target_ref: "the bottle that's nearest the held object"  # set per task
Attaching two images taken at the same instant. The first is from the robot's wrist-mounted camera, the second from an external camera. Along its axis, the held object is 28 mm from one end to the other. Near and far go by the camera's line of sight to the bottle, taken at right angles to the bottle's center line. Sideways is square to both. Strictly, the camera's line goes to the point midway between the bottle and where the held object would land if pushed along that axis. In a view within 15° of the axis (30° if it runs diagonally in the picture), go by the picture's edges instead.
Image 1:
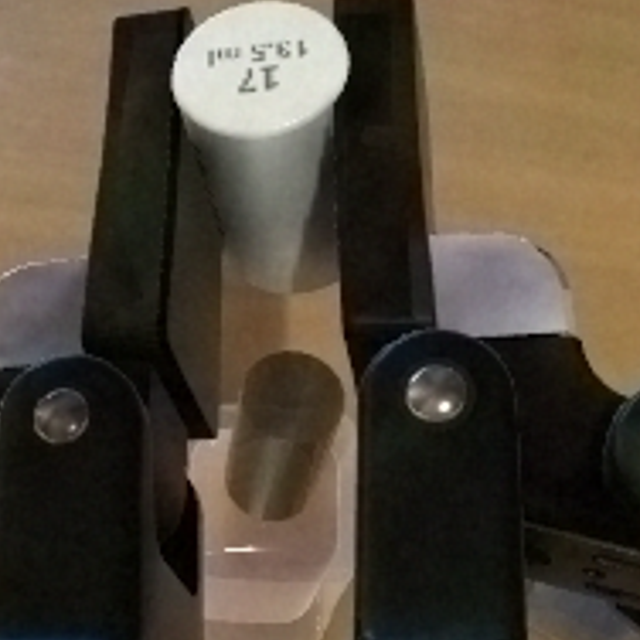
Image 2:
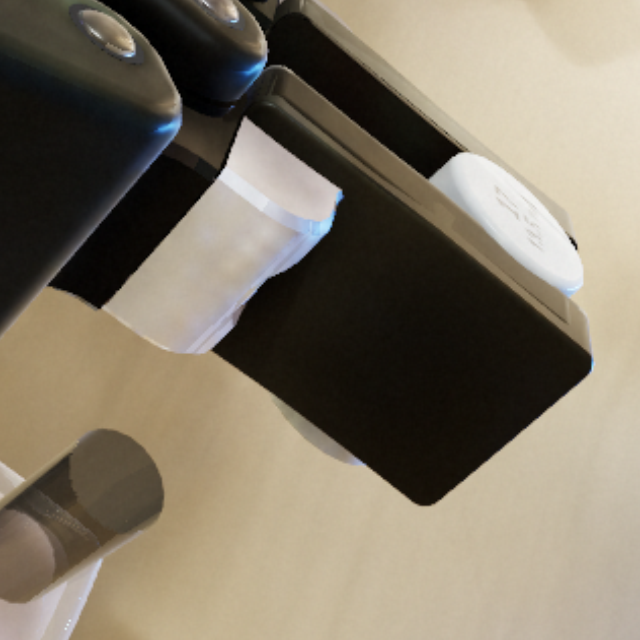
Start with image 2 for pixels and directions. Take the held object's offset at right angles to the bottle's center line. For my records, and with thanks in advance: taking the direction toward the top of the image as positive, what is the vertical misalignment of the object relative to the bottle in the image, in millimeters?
-4.8 mm
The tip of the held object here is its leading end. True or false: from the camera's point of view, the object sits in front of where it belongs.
False
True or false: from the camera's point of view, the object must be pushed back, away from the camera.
False
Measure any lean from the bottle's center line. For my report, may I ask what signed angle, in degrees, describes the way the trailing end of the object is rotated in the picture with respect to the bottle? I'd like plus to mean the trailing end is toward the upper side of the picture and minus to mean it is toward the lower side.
+8°
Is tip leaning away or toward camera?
toward
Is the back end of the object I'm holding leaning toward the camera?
No.
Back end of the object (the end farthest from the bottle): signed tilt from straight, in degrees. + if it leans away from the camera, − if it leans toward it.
13°
